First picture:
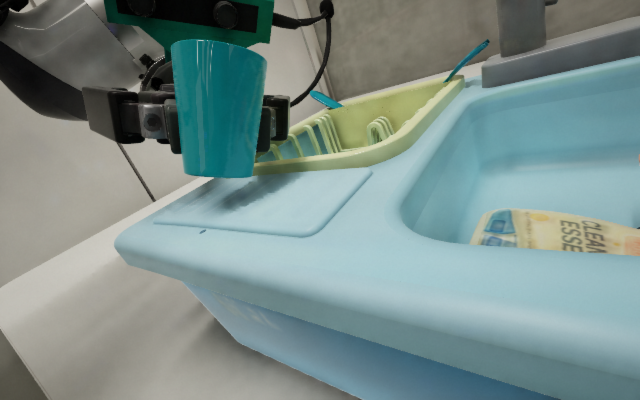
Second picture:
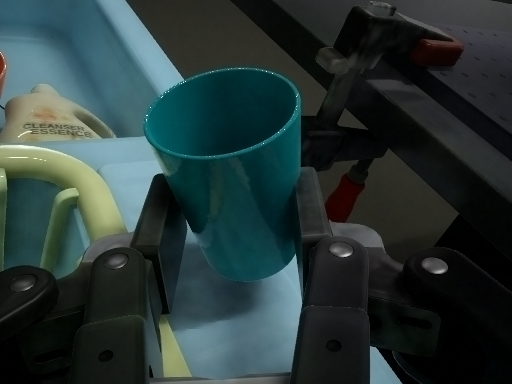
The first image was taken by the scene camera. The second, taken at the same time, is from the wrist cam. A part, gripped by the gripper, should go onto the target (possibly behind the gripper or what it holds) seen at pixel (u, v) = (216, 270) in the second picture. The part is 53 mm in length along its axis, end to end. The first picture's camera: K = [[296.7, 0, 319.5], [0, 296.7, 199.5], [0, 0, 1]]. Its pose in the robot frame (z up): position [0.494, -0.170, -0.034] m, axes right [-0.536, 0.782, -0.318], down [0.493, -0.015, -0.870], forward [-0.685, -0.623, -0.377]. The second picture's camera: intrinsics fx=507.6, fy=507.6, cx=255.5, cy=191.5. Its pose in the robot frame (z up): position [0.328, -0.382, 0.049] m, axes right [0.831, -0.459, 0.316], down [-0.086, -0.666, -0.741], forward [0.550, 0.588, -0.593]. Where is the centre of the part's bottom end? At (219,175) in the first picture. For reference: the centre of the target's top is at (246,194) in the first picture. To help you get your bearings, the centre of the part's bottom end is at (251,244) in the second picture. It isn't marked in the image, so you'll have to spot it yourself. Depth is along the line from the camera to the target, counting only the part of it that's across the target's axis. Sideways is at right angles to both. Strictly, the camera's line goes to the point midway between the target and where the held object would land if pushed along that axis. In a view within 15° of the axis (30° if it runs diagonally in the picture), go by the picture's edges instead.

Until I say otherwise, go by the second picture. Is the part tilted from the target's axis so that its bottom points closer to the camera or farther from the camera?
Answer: Farther
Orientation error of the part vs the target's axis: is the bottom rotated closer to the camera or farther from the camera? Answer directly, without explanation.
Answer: Farther
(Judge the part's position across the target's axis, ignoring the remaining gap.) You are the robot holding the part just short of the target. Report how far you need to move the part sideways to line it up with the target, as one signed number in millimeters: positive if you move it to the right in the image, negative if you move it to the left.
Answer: -7.4 mm
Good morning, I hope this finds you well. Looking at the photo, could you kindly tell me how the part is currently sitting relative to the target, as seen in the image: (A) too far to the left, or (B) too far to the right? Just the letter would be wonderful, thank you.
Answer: B
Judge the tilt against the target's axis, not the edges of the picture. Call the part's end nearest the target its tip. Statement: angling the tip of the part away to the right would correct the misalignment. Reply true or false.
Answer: false
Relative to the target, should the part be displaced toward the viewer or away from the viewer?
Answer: Toward the viewer
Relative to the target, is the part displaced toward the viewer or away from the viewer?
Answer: Away from the viewer
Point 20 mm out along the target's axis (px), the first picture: (229,158)
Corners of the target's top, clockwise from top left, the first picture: (147,219), (218,178), (377,162), (309,229)
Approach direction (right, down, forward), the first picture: [0.32, 0.87, 0.38]
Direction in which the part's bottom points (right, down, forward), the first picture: [-0.07, 0.99, 0.14]
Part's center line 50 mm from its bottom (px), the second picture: (223,117)
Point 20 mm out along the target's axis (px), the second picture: (233,228)
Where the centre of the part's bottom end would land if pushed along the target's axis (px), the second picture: (238,273)
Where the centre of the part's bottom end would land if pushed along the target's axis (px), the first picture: (232,201)
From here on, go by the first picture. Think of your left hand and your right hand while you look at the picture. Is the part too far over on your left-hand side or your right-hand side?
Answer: It's too far over on the left-hand side.
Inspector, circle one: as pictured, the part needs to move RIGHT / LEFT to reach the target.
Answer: Right
